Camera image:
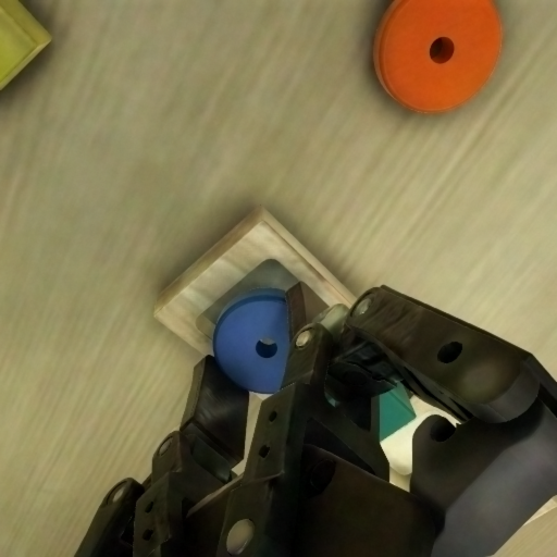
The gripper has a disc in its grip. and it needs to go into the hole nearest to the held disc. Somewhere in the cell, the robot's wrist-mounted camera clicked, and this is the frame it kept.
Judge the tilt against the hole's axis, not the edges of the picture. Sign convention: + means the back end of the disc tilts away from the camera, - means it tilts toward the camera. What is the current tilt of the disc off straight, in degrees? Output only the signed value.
-10
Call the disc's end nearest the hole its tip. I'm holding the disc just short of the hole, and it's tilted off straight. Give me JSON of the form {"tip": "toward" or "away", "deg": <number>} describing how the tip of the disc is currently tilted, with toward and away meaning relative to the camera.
{"tip": "away", "deg": 10}
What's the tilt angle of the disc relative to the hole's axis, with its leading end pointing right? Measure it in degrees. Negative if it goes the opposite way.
+7
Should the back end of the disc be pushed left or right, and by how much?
Right, 7°
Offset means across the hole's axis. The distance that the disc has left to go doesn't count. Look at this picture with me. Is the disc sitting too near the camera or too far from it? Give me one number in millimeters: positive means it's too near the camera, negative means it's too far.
-1.6 mm
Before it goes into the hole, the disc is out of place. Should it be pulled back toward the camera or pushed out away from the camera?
Pulled back
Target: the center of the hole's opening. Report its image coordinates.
[267, 321]
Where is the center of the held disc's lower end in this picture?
[268, 335]
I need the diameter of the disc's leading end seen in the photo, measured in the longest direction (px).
105
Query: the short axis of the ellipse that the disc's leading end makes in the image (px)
94
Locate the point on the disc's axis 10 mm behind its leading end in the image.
[266, 347]
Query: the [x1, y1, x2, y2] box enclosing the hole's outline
[190, 254, 342, 381]
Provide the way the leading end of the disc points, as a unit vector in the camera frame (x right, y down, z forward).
[0.06, -0.34, 0.94]
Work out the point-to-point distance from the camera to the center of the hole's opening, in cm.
20.4 cm
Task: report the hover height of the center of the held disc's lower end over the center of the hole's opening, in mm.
6.0
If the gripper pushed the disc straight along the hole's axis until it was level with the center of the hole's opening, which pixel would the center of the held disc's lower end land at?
[267, 325]
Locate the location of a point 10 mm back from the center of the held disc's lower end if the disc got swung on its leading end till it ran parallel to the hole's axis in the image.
[270, 351]
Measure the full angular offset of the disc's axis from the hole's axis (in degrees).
13
